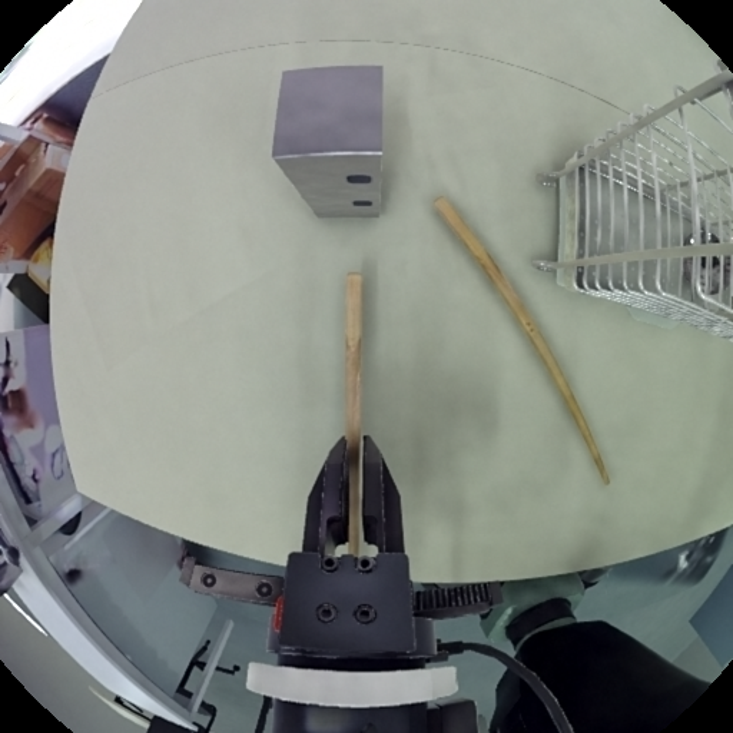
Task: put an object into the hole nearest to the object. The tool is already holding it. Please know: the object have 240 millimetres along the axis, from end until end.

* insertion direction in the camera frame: [0.02, -0.98, -0.21]
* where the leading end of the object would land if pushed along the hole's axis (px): (356, 202)
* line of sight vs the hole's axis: 73°
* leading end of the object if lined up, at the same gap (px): (360, 273)

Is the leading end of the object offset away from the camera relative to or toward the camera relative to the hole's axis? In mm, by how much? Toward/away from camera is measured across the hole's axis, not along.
Unclear from this view: probably between 6 mm toward and 5 mm away. A closer look or another angle would help.
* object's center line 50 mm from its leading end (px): (353, 378)

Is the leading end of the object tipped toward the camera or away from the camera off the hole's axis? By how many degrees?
away, 1°
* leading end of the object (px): (354, 273)
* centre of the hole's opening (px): (362, 203)
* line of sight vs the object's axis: 84°

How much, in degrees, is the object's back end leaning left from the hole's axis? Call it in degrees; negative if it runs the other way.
0
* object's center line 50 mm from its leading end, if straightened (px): (352, 378)
